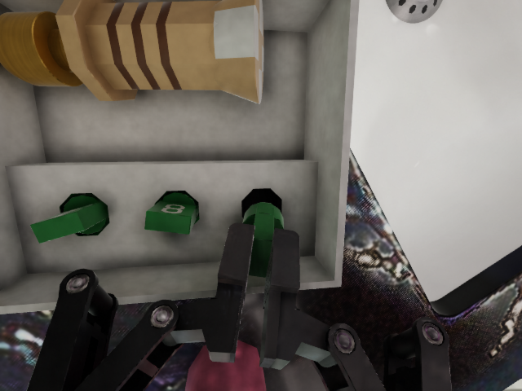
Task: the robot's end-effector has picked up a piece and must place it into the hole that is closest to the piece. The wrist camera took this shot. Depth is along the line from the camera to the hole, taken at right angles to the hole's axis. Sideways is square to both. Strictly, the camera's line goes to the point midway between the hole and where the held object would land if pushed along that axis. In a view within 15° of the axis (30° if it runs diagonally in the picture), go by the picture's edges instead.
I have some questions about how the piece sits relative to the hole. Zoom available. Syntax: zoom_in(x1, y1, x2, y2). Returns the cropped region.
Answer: zoom_in(210, 160, 330, 280)
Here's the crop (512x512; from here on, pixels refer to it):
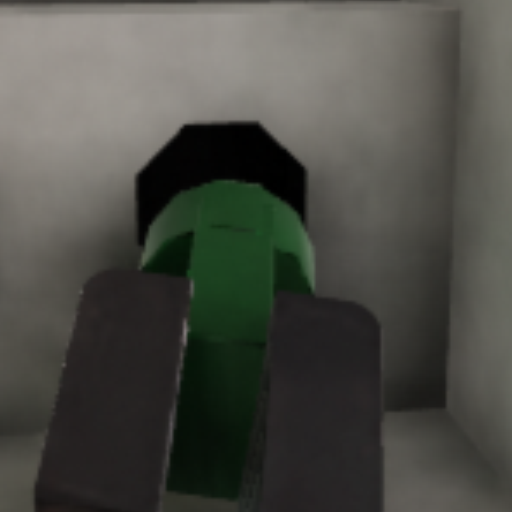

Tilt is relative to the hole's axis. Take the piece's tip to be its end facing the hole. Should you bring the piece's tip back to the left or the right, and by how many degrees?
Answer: The left, 16°

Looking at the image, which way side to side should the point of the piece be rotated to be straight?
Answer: Left

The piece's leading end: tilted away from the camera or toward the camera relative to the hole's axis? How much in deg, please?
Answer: toward, 8°

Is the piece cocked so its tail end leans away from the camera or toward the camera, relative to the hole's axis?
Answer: away

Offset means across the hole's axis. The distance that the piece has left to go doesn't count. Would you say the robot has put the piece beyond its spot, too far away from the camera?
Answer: Yes

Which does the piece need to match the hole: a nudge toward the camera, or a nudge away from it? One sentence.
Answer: It needs a nudge toward the camera.
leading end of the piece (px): (229, 243)
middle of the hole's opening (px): (222, 207)
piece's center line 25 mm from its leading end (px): (214, 405)
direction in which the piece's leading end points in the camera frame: [0.06, -0.43, 0.90]
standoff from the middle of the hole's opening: 4.3 mm
